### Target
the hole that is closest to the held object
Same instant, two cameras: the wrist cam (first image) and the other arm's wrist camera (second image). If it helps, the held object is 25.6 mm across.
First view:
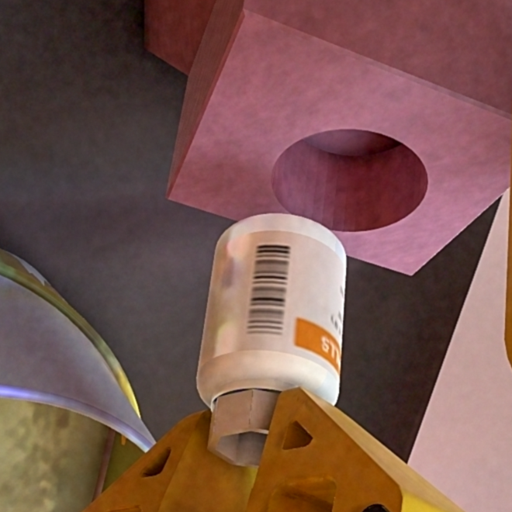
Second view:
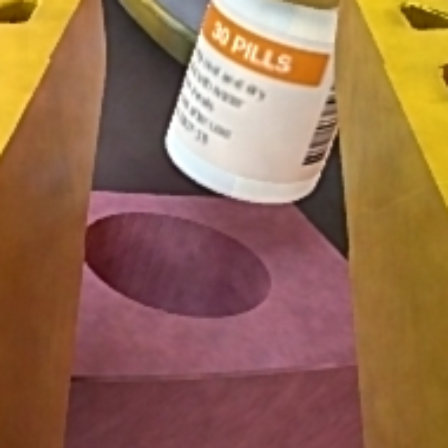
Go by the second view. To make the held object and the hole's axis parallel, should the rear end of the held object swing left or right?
left
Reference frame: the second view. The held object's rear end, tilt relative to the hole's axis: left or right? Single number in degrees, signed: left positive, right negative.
-2
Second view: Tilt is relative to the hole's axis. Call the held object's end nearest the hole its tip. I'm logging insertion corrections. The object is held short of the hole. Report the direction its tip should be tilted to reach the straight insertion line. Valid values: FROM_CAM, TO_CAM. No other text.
TO_CAM
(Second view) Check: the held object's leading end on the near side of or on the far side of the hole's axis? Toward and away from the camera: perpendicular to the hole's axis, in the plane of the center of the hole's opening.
far side
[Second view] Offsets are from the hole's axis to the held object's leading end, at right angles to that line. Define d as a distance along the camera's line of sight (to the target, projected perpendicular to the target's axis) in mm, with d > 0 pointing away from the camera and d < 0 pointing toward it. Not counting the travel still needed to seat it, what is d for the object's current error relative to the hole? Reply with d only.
11
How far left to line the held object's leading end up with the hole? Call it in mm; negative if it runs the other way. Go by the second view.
+5
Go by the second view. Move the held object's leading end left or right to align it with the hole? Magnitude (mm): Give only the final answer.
5 mm left
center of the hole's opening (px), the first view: (348, 185)
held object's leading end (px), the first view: (280, 254)
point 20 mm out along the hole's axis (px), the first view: (340, 271)
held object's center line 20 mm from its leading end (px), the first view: (271, 341)
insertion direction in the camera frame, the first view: [0.12, -0.93, 0.35]
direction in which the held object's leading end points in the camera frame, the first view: [0.11, -0.91, 0.41]
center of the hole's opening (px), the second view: (176, 261)
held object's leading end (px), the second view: (239, 164)
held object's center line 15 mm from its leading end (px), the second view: (267, 87)
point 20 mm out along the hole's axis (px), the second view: (207, 157)
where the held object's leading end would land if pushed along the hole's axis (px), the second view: (216, 239)
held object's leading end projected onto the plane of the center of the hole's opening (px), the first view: (288, 189)
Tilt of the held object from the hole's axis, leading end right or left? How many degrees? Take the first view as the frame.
1 degree left
